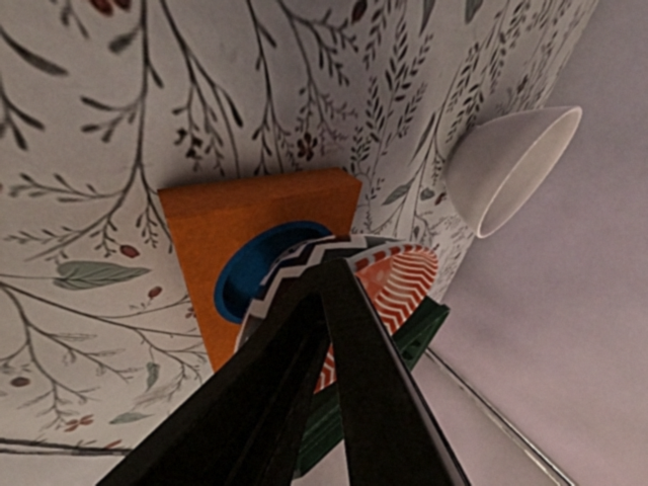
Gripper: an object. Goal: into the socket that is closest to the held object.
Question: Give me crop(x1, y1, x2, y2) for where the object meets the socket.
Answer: crop(190, 90, 470, 370)
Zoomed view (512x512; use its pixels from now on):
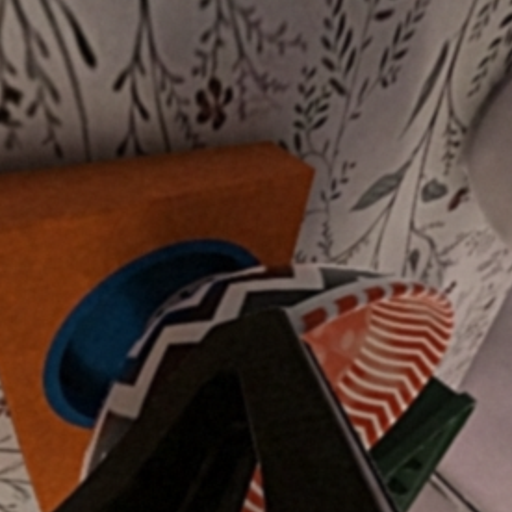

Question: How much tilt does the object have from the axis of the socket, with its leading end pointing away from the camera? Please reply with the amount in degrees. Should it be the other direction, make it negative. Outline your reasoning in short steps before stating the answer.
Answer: Leading end at (203,328)
10 mm back along its center line: (217,348)
If it were straight, that would be at (219,347)
The difference has a component of 0.1 px further from the camera
At about 1.59 px/mm, that's 0.1 / 1.59 = 0.1 mm
Its rear end leans asin(0.1 / 10) = 1° that way, so its leading end points nearer to the camera
So: -1

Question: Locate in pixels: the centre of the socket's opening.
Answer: (170,343)

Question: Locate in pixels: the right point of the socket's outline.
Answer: (254,278)

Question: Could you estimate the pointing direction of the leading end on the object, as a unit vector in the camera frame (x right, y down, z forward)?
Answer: [-0.53, -0.61, 0.59]

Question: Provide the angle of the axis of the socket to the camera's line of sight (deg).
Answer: 54°

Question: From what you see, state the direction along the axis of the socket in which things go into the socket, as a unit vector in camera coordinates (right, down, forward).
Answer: [-0.57, -0.57, 0.59]

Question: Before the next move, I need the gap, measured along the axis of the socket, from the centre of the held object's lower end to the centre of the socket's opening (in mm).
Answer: 3.4 mm

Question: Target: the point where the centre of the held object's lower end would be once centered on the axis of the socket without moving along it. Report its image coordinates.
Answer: (175,349)

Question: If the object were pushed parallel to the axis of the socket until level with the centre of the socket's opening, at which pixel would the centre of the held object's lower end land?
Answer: (198,322)

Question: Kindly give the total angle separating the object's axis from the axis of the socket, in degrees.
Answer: 3°
